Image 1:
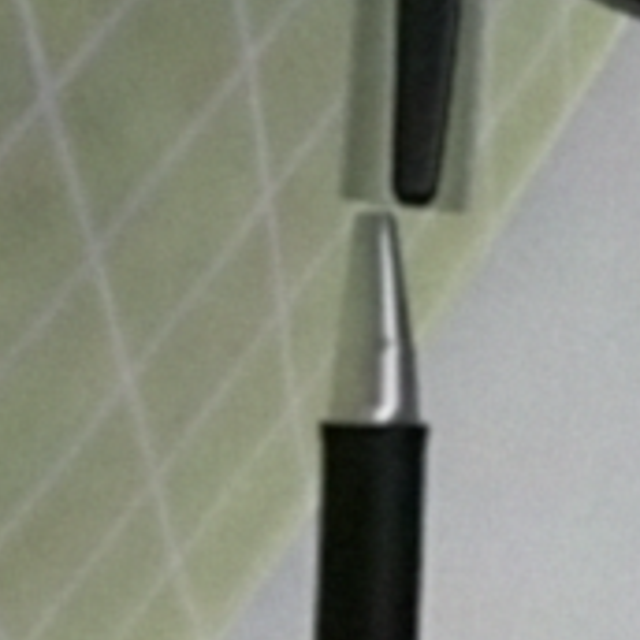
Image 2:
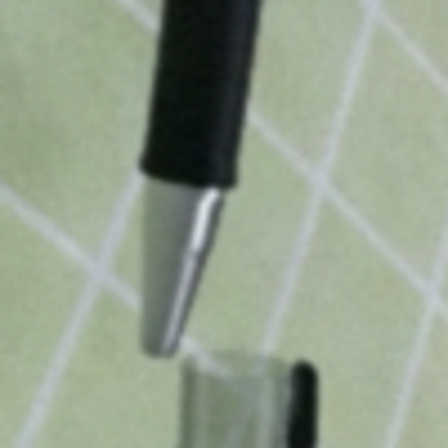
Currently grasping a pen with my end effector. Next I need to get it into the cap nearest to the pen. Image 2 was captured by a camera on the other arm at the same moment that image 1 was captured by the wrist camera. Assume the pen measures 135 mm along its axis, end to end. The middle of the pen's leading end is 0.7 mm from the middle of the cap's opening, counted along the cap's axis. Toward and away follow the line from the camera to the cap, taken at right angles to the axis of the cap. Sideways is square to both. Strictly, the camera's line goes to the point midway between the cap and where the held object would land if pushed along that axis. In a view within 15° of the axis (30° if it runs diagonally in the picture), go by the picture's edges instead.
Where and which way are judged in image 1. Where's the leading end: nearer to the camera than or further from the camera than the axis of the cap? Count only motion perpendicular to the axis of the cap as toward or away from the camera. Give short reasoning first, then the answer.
Image 1: leading end at (374, 212), cap at (403, 206)
Image 2: leading end at (156, 354), cap at (236, 363)
Let g be the gap along the axis, d the offset away from image 1's camera, and s the offset to the right in image 1
s ≈ -2.0 mm
In image 1 it looks 0.6 mm out along the axis: 1.0 g - 0.02 d = 0.6
In image 2 it looks -7.0 mm across the axis (right is positive): -0.88 d + 0.47 s = -7.0
Solving: g = 0.7 mm, d = 6.9 mm
Answer: further
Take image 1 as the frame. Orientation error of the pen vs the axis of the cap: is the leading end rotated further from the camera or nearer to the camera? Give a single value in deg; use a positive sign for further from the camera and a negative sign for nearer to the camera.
6
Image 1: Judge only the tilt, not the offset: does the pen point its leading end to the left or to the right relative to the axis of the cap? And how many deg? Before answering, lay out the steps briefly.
Leading end at (374, 212)
20 mm back along its center line: (372, 483)
If it were straight, that would be at (345, 477)
The difference has a component of 28.0 px to the right
At about 13.14 px/mm, that's 28.0 / 13.14 = 2.1 mm
Its back end leans asin(2.1 / 20) = 6° that way, so its leading end points to the left
Answer: left, 6°
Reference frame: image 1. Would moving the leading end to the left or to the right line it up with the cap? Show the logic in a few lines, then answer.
Leading end at (374, 212), cap at (403, 206)
Gap along the axis ≈ 0.7 mm
Pushed straight in, it lands at (375, 202)
Its miss has a component of 28.0 px to the left
Scale that way ≈ 13.71 px/mm
Offset = 28.0 / 13.71 = 2.0 mm
Answer: right
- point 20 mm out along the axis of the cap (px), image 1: (371, 488)
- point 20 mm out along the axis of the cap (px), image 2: (244, 130)
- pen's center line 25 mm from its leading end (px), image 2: (204, 64)
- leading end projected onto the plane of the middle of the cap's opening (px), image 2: (156, 362)
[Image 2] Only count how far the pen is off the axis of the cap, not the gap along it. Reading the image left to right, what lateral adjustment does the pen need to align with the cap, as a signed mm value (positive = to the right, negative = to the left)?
+7.0 mm
